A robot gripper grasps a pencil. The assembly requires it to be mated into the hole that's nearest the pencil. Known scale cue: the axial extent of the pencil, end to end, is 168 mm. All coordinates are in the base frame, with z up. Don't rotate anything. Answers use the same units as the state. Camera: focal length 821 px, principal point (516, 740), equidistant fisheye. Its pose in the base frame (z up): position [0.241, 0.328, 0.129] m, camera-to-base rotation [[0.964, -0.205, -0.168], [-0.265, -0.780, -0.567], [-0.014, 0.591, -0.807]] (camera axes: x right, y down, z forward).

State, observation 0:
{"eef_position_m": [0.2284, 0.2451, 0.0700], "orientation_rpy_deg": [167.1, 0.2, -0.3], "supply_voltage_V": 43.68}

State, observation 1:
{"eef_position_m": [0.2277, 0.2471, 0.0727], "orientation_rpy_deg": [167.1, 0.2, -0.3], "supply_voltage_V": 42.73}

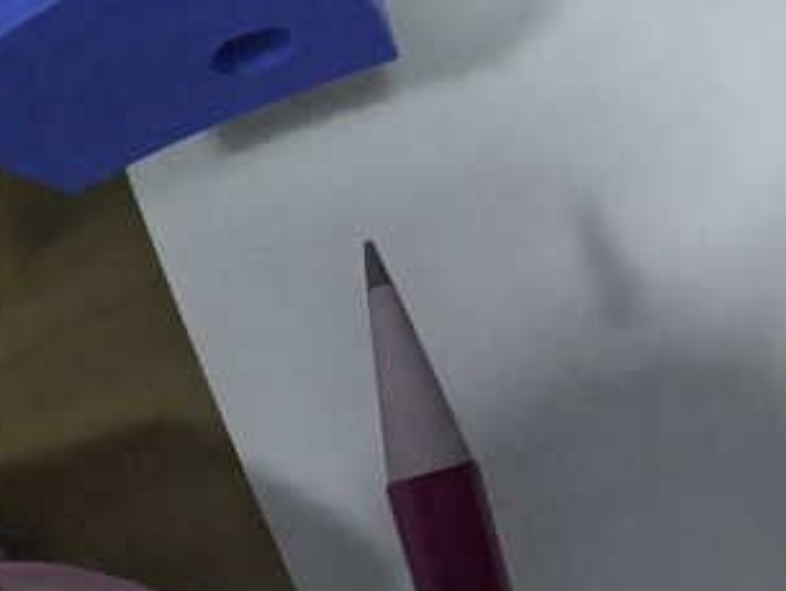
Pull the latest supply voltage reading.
42.73 V

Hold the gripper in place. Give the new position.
[0.2277, 0.2471, 0.0727]

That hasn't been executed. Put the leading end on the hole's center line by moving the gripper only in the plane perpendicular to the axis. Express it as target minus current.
[-0.0068, -0.0015, -0.0063]

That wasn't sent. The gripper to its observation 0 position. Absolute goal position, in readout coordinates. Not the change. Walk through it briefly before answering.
Now at [0.2277, 0.2471, 0.0727]
Move by [0.0007, -0.0020, -0.0027]
x: 0.2277 + 0.0007 = 0.2284
y: 0.2471 - 0.0020 = 0.2451
z: 0.0727 - 0.0027 = 0.0700
Answer: [0.2284, 0.2451, 0.0700]
